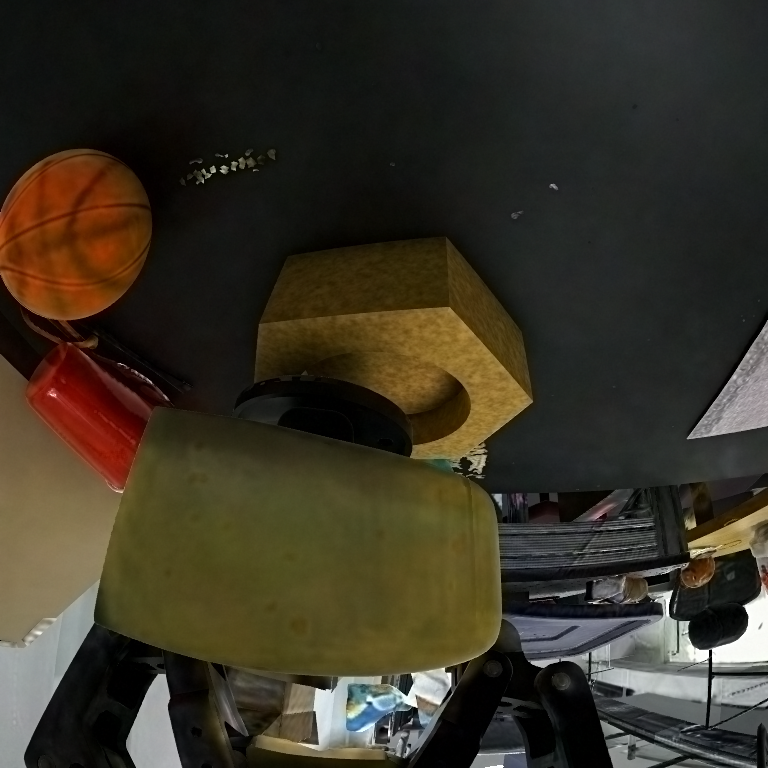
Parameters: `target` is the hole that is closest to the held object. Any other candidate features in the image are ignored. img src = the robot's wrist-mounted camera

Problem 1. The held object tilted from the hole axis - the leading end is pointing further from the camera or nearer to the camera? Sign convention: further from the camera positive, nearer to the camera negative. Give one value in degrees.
1
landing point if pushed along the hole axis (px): (328, 399)
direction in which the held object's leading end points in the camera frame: [0.07, -0.82, 0.57]
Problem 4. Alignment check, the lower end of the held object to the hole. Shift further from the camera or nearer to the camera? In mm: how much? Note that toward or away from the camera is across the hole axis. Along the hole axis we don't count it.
further, 0.5 mm
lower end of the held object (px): (322, 427)
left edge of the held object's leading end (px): (236, 414)
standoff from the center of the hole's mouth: 13.1 mm
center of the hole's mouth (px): (381, 408)
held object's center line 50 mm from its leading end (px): (302, 557)
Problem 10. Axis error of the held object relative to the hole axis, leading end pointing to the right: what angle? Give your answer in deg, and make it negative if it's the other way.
-1
